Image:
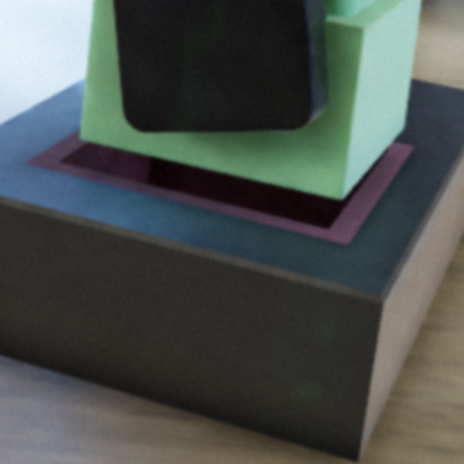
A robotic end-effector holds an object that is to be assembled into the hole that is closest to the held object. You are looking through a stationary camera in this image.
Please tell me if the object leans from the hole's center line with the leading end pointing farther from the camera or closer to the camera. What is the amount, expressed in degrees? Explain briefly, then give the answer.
If it were straight, the object would be seen about 72° from end-on
It's seen about 73° from end-on
Its rear end leans 73 - 72 = 1° farther from the camera, so its leading end points closer to the camera
So: 1° closer
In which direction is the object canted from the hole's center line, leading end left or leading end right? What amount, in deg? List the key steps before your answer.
Leading end at [250, 134]
10 mm back along its center line: [260, 55]
If it were straight, that would be at [261, 55]
The difference has a component of 1.1 px left
At about 8.31 px/mm, that's 1.1 / 8.31 = 0.1 mm
Its rear end leans asin(0.1 / 10) = 1° that way, so its leading end points right
So: 1° right
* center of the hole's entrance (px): [233, 154]
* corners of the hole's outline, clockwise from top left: [57, 161], [159, 95], [389, 147], [328, 229]
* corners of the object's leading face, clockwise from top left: [78, 140], [178, 81], [404, 129], [342, 201]
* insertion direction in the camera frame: [-0.13, 0.98, 0.18]
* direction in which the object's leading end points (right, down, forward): [-0.12, 0.98, 0.16]
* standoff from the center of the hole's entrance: 2.9 mm
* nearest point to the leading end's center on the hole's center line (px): [237, 131]
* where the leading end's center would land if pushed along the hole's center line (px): [247, 156]
